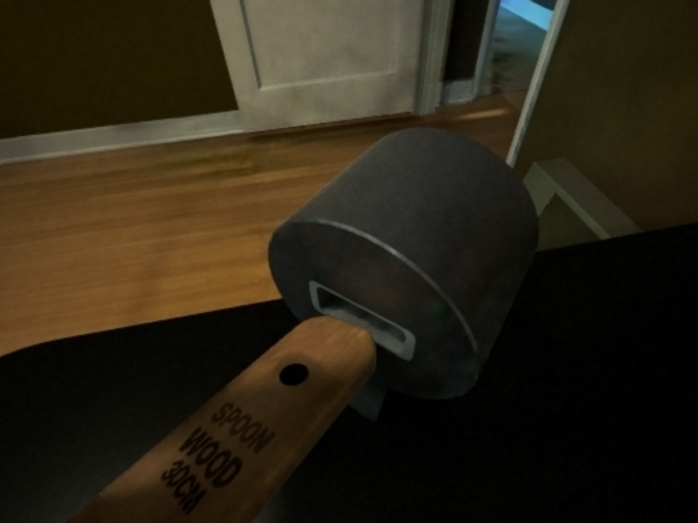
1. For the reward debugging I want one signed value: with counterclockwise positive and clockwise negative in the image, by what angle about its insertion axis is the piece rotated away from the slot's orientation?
12°
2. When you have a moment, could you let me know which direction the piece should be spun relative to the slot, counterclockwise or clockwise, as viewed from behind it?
Clockwise
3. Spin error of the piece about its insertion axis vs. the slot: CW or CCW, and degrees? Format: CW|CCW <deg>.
CCW 12
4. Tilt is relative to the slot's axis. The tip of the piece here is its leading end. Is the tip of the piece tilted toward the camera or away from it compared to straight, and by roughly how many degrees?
Away from the camera, 14°
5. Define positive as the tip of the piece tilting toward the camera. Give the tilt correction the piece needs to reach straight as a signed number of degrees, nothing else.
14
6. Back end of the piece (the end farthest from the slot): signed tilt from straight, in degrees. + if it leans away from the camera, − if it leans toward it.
-14°
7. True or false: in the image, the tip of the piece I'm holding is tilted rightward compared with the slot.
True
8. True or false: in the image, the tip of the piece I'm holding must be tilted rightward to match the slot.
False
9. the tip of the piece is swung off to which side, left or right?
right
